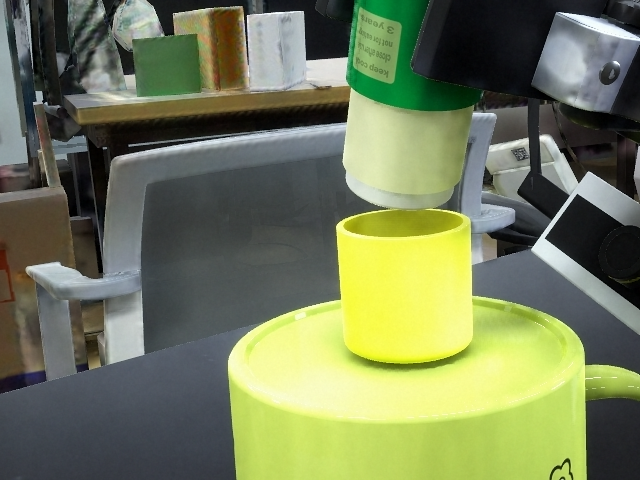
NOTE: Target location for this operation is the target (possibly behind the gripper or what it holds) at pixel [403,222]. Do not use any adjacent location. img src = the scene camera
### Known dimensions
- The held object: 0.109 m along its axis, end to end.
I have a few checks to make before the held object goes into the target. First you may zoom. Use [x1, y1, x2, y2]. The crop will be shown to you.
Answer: [200, 0, 530, 330]
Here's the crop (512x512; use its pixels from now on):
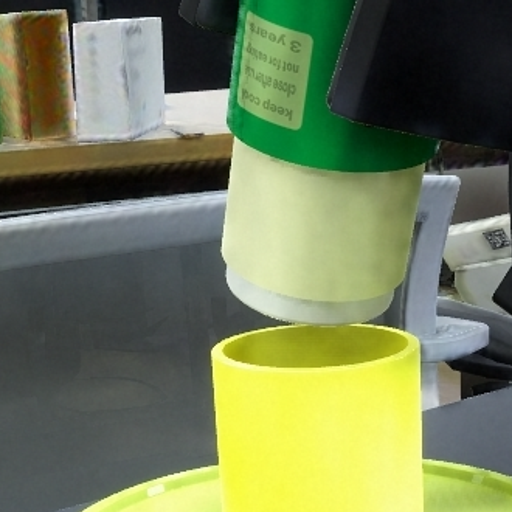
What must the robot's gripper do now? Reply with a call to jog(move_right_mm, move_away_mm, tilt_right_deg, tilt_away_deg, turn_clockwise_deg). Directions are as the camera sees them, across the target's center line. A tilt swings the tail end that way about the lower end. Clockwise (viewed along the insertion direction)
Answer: jog(0.6, 0.0, -10, 16, 0)
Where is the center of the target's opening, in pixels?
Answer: x=315, y=345
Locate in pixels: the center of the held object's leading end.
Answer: x=308, y=288
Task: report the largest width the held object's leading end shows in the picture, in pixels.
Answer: 168 px
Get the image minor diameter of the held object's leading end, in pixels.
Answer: 74 px
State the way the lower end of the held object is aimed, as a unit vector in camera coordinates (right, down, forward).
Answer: [-0.09, 0.86, 0.50]
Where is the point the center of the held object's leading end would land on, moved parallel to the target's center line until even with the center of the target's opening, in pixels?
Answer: x=311, y=345
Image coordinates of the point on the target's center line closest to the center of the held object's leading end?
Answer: x=312, y=288
